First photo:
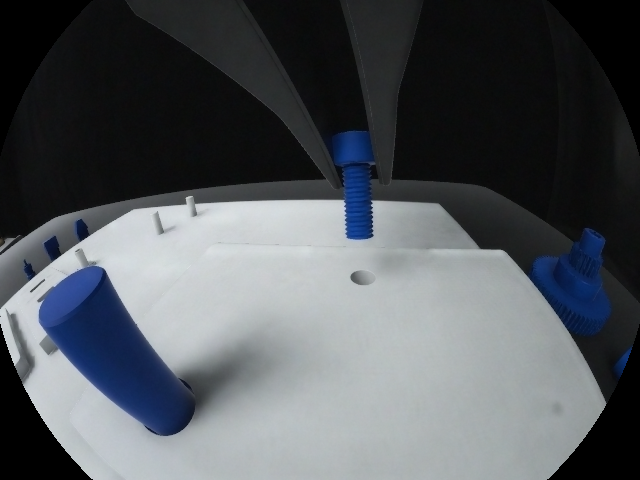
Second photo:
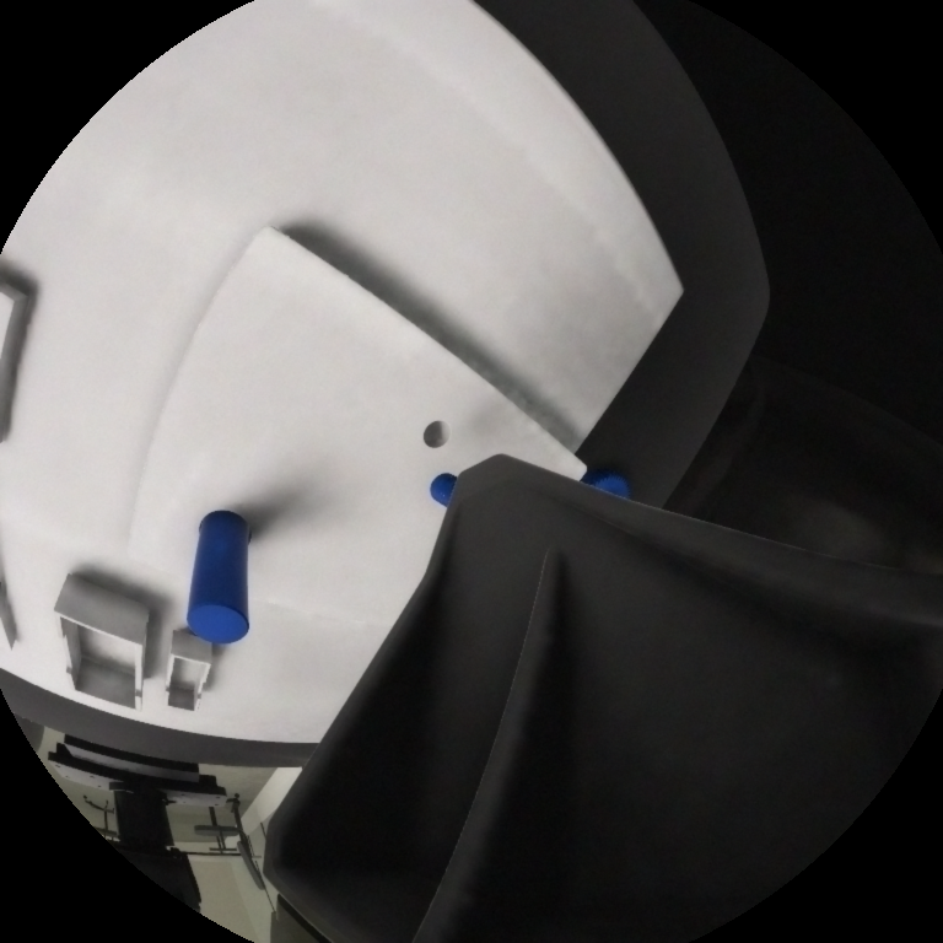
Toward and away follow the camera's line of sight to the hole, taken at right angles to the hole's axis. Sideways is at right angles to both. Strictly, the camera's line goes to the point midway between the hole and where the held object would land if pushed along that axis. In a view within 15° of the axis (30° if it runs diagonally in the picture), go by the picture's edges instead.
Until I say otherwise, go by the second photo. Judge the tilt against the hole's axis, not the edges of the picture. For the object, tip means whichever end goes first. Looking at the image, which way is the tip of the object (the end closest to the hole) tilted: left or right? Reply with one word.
left
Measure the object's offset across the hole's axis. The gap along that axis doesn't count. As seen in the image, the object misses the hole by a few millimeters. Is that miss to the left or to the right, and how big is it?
To the left, 8.7 mm
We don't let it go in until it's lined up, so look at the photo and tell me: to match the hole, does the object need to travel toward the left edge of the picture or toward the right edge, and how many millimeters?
Toward the right edge, 8.7 mm
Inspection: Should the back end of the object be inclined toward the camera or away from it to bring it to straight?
The back end should be inclined 7° away from the camera.
